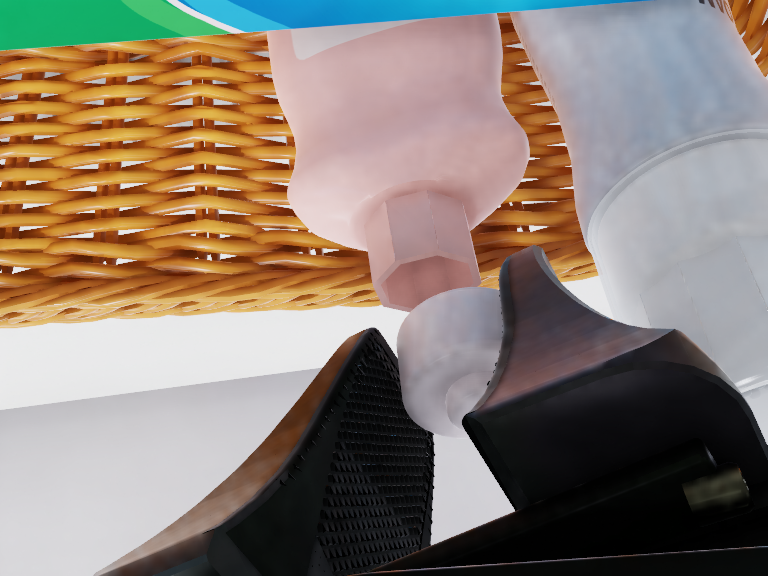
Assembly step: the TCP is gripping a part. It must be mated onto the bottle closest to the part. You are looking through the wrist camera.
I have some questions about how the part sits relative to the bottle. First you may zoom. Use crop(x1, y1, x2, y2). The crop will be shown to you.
crop(310, 230, 560, 480)
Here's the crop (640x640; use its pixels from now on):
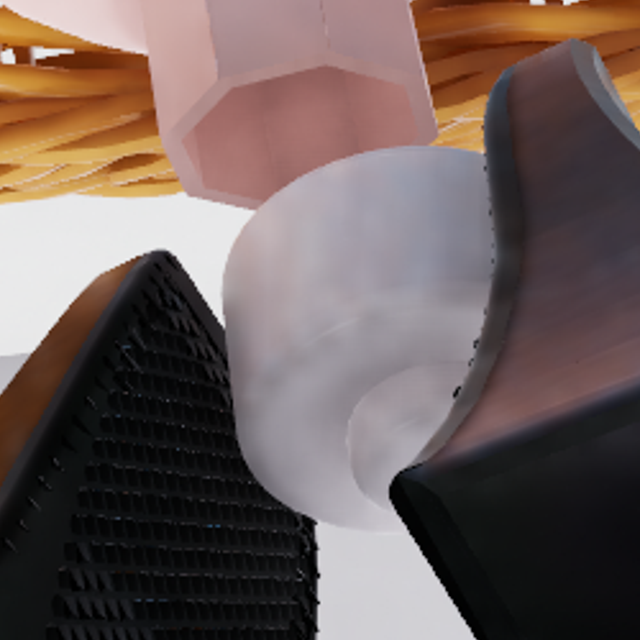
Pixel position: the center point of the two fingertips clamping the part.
(402, 282)
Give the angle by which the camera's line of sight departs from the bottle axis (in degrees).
57 degrees
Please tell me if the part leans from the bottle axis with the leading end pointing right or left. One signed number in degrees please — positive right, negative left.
1
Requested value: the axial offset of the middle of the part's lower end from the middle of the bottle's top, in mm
8.3 mm
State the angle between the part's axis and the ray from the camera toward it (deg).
48 degrees
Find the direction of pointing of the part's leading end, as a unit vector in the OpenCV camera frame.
[-0.07, -0.69, 0.72]
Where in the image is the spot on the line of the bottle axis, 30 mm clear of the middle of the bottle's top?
(372, 527)
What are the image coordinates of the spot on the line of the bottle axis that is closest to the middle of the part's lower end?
(318, 237)
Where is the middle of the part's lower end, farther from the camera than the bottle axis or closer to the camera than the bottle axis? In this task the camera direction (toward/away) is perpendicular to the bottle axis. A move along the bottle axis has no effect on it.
farther
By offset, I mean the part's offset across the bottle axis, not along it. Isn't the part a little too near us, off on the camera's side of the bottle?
No
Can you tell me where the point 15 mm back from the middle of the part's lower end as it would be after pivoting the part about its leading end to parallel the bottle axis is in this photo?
(437, 457)
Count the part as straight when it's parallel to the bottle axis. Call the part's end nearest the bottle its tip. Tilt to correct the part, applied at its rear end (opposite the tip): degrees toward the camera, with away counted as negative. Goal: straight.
-13°
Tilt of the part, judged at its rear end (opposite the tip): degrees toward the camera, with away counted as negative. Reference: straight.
13°
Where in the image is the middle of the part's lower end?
(397, 266)
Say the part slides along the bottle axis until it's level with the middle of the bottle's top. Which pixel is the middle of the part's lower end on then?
(377, 169)
